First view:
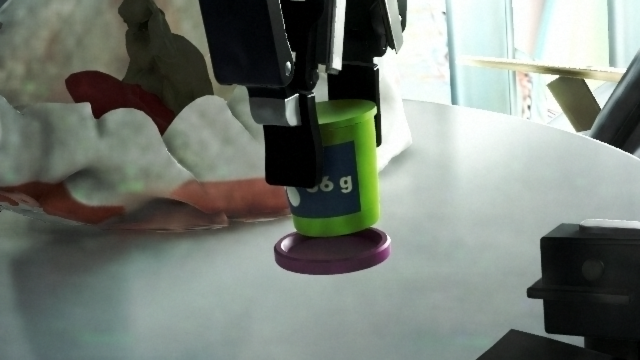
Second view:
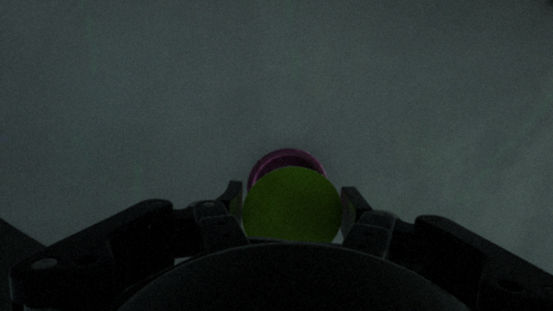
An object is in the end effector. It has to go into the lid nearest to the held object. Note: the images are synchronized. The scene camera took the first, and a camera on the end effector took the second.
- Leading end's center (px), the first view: [337, 223]
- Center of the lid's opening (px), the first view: [332, 241]
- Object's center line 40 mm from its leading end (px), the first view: [323, 128]
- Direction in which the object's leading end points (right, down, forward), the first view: [0.14, 0.96, 0.23]
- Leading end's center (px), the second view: [288, 194]
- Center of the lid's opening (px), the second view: [287, 187]
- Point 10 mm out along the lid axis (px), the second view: [287, 191]
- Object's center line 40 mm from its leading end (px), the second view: [288, 213]
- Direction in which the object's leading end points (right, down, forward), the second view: [0.04, -0.10, 0.99]
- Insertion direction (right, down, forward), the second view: [0.02, -0.17, 0.99]
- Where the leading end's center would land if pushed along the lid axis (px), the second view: [288, 191]
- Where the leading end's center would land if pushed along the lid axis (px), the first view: [338, 241]
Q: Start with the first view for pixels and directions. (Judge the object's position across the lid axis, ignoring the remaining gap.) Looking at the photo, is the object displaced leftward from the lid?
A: No
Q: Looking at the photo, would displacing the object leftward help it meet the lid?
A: Yes
